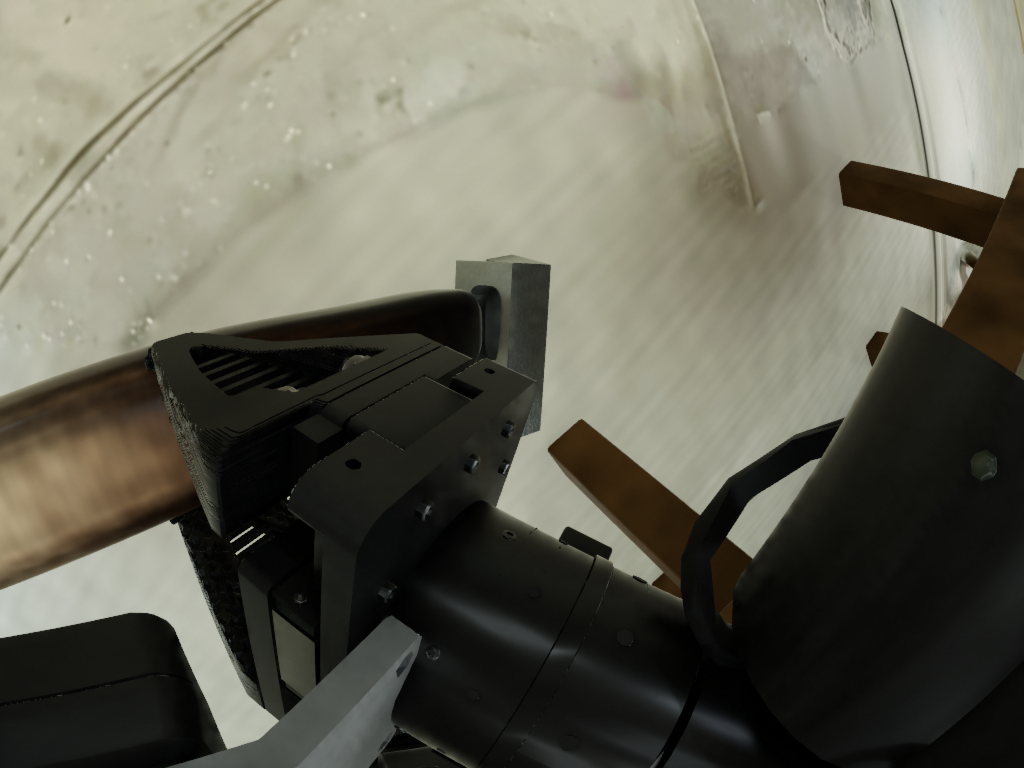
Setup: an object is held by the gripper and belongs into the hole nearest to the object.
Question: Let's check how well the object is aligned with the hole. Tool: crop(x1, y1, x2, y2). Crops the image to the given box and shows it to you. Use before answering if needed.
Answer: crop(420, 240, 550, 370)
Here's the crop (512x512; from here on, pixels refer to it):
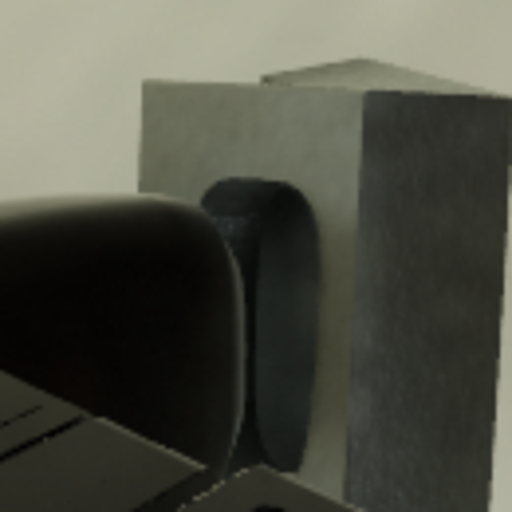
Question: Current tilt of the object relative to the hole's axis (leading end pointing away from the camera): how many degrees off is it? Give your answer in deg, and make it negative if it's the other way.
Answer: +7
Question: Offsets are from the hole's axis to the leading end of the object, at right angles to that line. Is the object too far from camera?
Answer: No
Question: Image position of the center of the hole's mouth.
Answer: [248, 336]
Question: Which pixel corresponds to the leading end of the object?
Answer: [202, 339]
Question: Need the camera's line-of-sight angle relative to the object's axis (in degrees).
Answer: 40
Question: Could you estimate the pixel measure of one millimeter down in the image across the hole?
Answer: 7.6
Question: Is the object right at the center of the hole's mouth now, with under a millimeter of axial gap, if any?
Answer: no
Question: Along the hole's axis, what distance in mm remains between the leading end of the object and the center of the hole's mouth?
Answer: 11 mm
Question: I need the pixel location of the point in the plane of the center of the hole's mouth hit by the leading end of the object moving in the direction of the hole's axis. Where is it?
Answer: [260, 334]
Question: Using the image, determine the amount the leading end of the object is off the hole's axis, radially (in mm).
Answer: 2
